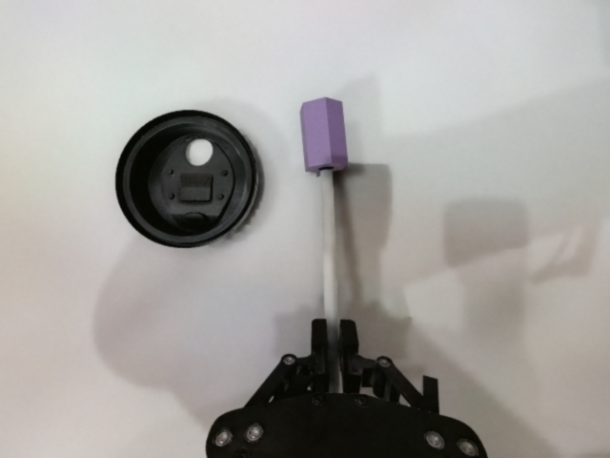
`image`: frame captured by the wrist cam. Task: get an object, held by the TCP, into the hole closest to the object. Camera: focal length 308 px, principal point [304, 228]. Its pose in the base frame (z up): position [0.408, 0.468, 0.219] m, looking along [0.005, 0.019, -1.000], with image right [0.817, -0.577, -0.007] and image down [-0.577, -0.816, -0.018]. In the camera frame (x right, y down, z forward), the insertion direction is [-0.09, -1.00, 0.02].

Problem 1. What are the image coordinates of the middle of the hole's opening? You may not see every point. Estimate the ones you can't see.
[326, 168]

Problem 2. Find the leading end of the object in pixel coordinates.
[326, 172]

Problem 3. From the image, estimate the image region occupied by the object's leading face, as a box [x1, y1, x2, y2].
[320, 169, 332, 174]

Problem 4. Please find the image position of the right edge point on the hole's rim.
[334, 167]

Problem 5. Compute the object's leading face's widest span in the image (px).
12 px

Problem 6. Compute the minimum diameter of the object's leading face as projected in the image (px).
5 px

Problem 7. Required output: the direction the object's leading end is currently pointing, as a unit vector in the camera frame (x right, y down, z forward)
[0.00, -0.96, 0.29]

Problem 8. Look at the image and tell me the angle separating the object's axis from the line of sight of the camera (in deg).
63°

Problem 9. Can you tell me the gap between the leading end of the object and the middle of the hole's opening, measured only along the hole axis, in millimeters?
1 mm

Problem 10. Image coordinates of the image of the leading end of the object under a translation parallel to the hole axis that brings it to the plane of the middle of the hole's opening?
[326, 170]

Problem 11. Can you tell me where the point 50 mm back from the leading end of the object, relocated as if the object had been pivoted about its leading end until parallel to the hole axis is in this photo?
[333, 250]

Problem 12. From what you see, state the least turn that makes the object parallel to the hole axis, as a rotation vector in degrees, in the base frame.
[14, -8, 5]

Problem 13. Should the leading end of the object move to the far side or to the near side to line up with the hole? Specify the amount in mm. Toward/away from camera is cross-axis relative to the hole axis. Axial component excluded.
Unclear from this view: somewhere between 18 mm to the near side and 5 mm to the near side. A closer look or another angle would help.

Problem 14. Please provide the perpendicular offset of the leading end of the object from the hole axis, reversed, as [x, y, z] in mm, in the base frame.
[-0.4, 0.2, 7.2]

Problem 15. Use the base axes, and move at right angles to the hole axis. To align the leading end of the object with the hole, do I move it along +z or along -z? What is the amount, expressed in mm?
Can't tell exactly from this view: somewhere between 1 mm +z and 13 mm +z. A closer look or another angle would help.

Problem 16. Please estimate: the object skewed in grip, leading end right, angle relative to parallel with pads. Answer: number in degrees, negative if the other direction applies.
-2

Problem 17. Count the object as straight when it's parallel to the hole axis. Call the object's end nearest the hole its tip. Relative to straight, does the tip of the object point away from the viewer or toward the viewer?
away

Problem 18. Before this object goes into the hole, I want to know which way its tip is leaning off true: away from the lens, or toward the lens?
Away from the lens

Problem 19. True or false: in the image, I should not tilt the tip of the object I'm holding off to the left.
False

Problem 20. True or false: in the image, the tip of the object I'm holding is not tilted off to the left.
True
